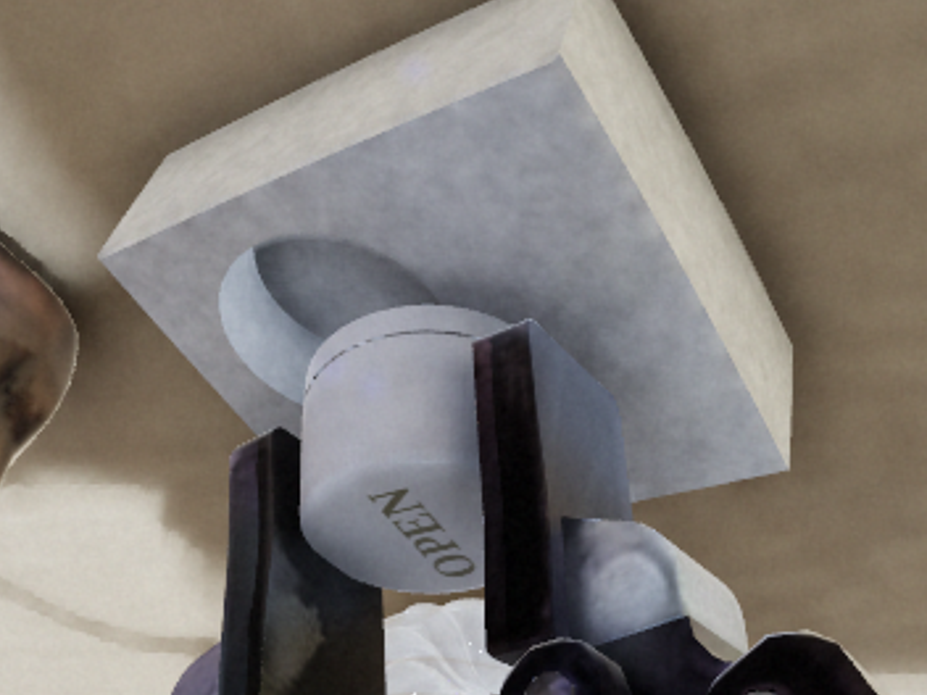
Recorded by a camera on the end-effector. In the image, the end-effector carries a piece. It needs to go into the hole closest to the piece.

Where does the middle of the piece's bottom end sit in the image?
[429, 389]

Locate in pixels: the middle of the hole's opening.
[334, 332]

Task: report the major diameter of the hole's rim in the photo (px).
247 px

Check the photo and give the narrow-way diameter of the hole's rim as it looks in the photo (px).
170 px

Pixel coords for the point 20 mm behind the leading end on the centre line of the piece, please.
[426, 526]

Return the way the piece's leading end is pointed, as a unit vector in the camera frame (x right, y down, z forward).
[0.03, -0.79, 0.62]

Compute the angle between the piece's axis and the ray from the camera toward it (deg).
51°

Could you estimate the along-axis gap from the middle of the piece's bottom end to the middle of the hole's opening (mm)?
4.0 mm

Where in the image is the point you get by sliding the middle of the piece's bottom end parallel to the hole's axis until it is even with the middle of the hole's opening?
[437, 367]

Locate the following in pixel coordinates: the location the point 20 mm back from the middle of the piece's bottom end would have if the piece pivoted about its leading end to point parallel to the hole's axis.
[387, 513]

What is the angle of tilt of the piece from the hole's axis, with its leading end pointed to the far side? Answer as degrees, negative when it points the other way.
-1

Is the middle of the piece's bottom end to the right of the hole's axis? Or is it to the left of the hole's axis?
Right

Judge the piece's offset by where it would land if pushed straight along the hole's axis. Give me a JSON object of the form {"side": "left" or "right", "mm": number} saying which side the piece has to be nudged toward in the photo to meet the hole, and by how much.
{"side": "left", "mm": 13.8}

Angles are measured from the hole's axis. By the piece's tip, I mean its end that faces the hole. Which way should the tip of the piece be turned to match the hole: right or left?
Right

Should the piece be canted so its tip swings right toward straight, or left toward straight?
Right
